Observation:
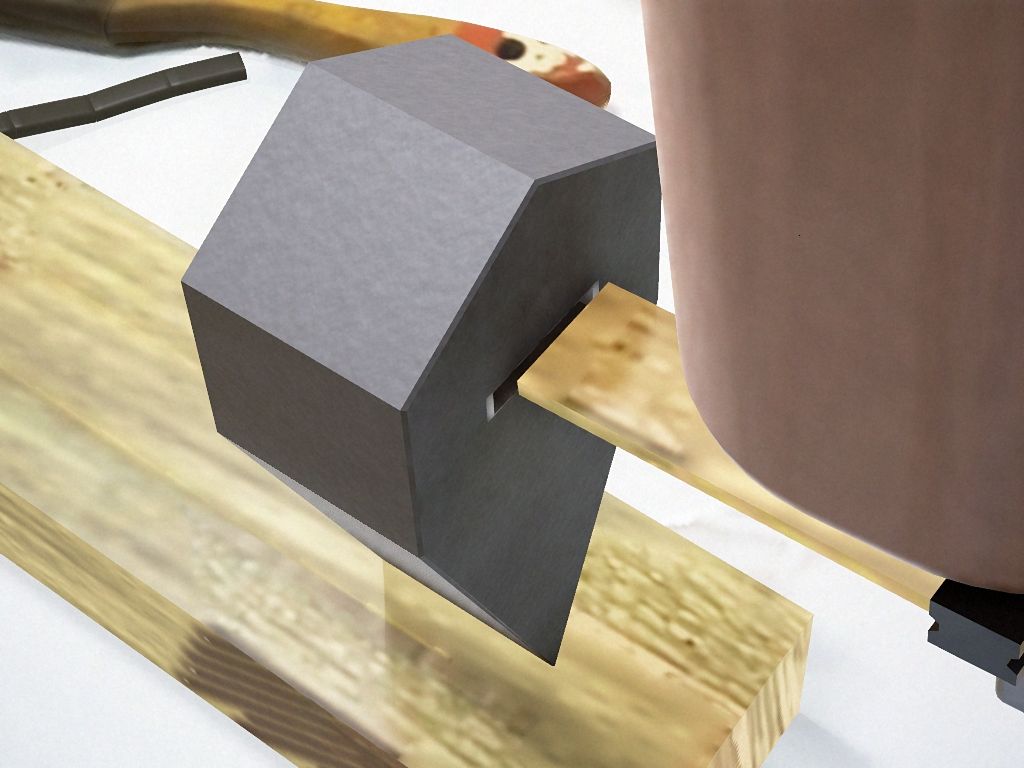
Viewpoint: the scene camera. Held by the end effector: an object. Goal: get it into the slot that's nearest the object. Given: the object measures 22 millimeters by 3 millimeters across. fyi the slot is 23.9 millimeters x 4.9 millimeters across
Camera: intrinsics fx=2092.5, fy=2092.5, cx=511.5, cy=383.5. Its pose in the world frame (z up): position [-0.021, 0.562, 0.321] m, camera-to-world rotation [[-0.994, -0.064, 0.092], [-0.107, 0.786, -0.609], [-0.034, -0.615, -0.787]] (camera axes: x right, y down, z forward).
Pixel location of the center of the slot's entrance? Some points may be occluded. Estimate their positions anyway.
(544,349)
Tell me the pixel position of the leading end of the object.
(564,337)
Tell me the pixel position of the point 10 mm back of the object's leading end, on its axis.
(622,366)
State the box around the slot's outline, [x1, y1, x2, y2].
[492, 286, 592, 414]
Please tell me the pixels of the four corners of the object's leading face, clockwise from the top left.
(608,281), (609,295), (519,394), (517,381)
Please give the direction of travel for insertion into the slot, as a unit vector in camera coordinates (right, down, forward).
[-0.80, -0.46, 0.39]
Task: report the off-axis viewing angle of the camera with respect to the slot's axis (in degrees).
67
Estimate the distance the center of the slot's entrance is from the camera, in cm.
29.9 cm
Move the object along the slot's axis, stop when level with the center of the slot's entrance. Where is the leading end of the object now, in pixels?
(551,330)
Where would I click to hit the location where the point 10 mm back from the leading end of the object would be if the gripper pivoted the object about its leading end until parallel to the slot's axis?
(622,369)
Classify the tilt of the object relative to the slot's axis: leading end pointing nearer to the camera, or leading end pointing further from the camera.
further
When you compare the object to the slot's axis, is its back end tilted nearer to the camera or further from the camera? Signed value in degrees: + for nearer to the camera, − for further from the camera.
3
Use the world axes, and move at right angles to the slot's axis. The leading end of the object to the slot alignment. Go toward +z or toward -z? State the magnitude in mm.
2 mm -z
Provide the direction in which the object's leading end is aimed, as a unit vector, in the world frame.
[0.86, -0.51, -0.06]
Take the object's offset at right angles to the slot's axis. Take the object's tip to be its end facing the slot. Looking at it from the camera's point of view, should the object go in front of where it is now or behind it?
behind
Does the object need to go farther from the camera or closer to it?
Farther from the camera, by 1 mm.
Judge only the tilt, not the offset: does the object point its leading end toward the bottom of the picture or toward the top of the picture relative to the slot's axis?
down
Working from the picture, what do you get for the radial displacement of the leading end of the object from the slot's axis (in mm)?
3
